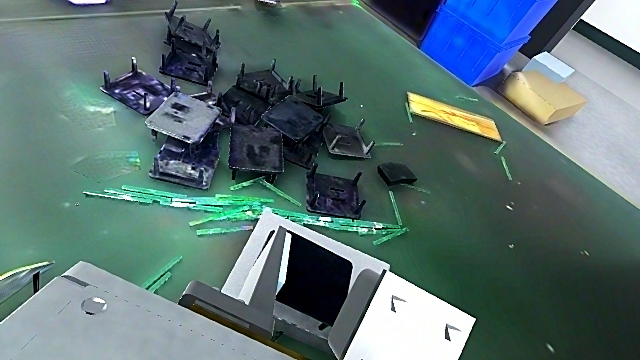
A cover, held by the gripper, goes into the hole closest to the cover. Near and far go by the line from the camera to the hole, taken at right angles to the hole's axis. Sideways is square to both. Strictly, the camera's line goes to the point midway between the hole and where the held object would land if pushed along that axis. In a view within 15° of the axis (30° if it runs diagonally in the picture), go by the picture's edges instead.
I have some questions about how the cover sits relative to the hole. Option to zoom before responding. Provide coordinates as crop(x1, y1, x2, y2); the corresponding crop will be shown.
crop(190, 160, 390, 360)
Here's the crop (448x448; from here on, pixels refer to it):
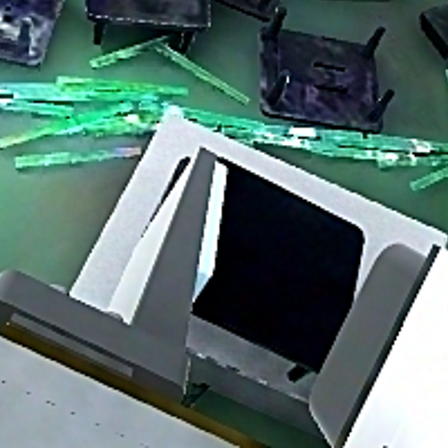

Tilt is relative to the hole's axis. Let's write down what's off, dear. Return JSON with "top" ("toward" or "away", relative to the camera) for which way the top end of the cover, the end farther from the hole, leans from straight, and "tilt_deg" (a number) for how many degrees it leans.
{"top": "away", "tilt_deg": 5}

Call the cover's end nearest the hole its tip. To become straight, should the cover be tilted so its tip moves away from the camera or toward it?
It should be tilted so its tip moves away from the camera.

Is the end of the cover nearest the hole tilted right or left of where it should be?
left

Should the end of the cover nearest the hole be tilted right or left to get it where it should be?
right

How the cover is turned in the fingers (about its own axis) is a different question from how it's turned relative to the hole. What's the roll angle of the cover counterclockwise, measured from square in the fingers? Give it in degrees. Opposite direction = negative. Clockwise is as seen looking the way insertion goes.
-1

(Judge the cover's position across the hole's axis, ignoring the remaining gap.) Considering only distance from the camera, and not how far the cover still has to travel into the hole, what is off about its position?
It is too close to the camera

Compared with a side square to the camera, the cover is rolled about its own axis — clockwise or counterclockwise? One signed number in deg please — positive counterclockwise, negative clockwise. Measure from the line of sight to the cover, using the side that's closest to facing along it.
23

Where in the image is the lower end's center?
(241, 289)

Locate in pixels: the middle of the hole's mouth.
(236, 243)

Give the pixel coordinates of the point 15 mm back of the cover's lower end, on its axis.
(267, 262)

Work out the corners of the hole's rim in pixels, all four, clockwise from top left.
(182, 153), (332, 219), (296, 345), (125, 270)

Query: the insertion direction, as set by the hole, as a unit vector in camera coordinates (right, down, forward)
[-0.31, 0.64, 0.71]

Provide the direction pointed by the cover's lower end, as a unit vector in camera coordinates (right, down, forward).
[-0.44, 0.62, 0.65]

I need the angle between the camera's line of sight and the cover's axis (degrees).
34 degrees

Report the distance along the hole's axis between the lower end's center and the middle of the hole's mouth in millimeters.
8.3 mm

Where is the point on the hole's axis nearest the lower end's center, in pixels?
(244, 228)

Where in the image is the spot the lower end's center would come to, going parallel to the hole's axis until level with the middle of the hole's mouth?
(233, 303)

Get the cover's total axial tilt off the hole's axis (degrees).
8 degrees
